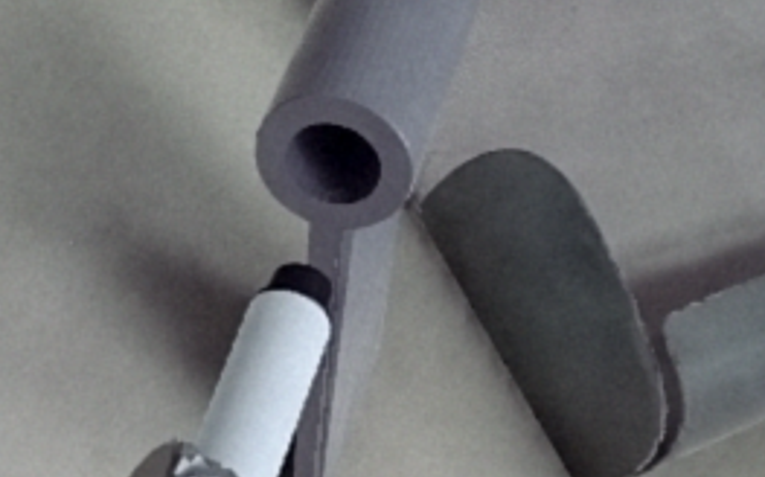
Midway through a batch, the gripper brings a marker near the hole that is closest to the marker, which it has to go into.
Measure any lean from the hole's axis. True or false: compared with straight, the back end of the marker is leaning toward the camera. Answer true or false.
false
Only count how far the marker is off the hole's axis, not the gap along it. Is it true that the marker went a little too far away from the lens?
No
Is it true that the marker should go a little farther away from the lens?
Yes
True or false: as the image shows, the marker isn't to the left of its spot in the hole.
True
